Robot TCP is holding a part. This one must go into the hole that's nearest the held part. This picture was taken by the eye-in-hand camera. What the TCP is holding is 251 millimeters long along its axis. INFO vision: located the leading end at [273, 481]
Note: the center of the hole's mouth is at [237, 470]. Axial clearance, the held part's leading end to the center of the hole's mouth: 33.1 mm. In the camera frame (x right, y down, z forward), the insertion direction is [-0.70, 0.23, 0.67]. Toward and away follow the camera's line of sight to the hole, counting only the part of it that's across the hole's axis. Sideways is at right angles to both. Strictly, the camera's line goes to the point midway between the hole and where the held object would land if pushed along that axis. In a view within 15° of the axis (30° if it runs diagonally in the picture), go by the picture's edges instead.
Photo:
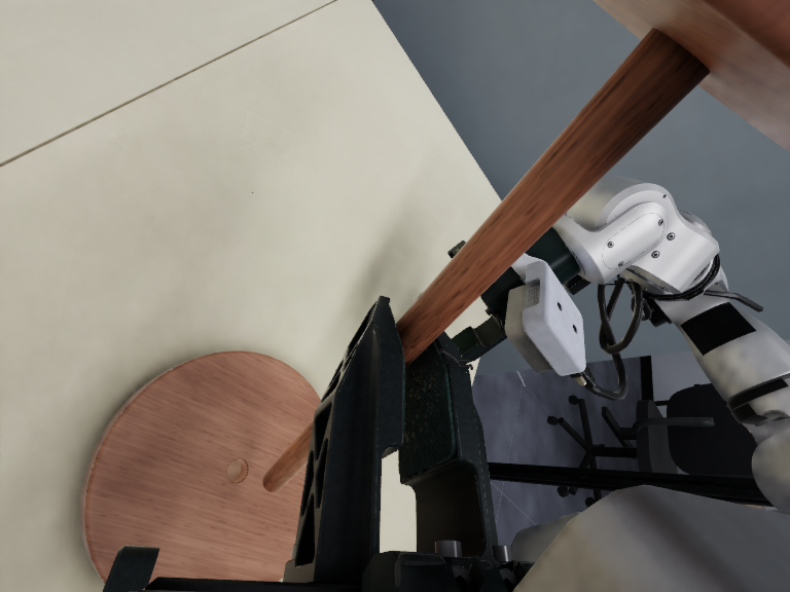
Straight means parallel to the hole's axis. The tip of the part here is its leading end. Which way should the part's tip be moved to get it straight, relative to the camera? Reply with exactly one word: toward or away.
toward

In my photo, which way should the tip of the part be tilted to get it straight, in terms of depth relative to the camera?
Toward the camera
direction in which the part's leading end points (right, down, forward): [-0.48, 0.60, 0.64]
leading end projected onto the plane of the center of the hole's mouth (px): [246, 476]

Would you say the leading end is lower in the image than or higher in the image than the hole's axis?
lower

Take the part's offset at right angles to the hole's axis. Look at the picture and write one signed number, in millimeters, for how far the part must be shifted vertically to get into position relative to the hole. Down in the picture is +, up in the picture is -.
-2.1 mm

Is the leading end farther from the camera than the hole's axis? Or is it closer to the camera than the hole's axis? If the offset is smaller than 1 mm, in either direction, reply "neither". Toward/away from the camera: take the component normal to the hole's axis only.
farther

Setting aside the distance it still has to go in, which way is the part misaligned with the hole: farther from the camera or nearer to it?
Farther

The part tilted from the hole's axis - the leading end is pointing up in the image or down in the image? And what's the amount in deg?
17.9 deg down

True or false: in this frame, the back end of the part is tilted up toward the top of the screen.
True
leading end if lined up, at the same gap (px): [263, 475]
